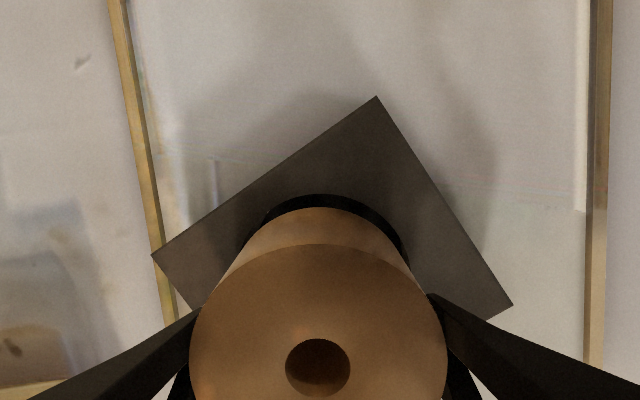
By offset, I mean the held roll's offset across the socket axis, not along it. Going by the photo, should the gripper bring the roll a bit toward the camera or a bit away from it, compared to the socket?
A bit toward the camera, 4 mm.

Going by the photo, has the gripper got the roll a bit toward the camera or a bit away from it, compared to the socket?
A bit away from the camera, 4 mm.

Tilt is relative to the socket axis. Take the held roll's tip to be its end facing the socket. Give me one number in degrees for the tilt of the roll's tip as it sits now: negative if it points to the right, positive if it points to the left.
+4°

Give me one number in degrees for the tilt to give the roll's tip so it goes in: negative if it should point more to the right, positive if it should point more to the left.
-4°
